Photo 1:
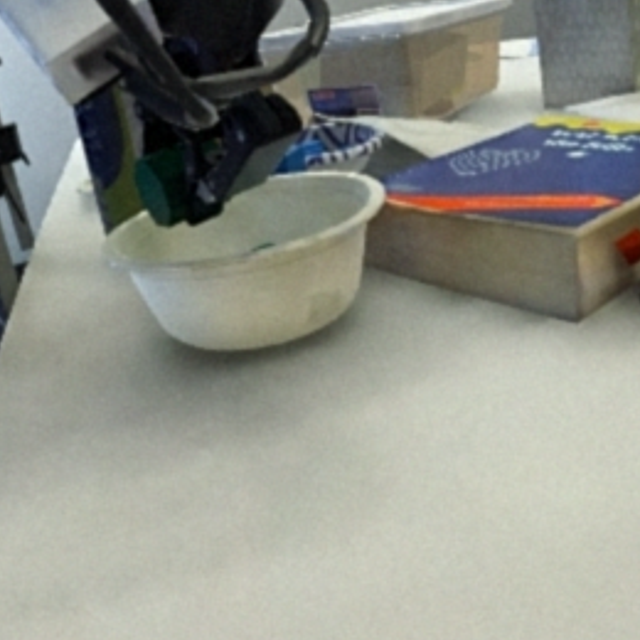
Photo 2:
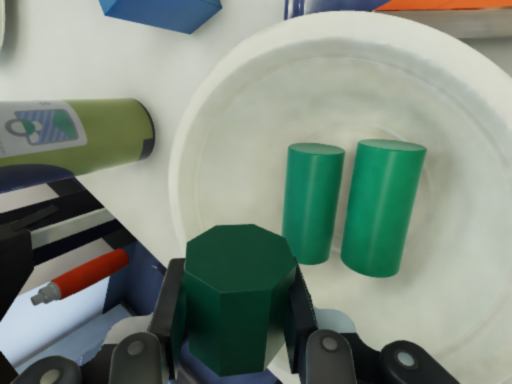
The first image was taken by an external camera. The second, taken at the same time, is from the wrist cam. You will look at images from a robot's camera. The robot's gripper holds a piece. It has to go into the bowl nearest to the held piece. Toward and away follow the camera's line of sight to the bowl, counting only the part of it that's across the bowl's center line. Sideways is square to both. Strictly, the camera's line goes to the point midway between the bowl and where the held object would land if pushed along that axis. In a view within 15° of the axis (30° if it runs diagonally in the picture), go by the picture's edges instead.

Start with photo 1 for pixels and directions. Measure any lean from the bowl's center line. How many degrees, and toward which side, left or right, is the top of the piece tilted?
6 degrees, left

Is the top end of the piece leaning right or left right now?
Left

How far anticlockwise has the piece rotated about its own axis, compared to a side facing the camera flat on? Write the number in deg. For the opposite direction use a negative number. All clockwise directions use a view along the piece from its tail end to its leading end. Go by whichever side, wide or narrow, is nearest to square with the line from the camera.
+22

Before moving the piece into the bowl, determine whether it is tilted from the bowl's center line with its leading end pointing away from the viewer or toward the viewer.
toward

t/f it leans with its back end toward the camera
false
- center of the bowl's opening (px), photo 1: (241, 213)
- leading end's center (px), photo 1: (194, 212)
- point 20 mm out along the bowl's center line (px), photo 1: (233, 177)
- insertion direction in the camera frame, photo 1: [0.17, 0.90, 0.41]
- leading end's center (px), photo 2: (265, 269)
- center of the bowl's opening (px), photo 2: (307, 234)
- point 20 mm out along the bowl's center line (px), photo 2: (285, 256)
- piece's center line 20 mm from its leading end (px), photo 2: (236, 296)
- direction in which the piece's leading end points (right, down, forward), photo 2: [0.59, -0.32, 0.74]
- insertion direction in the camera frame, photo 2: [0.52, -0.27, 0.81]
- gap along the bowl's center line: 4.9 mm
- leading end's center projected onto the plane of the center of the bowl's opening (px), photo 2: (271, 264)
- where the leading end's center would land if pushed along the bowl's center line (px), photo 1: (196, 221)

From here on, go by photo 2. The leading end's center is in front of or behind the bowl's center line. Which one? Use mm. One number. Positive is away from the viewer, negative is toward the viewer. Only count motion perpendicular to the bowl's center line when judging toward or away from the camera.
+24.6

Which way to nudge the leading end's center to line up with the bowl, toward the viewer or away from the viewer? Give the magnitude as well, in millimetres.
24.6 mm toward
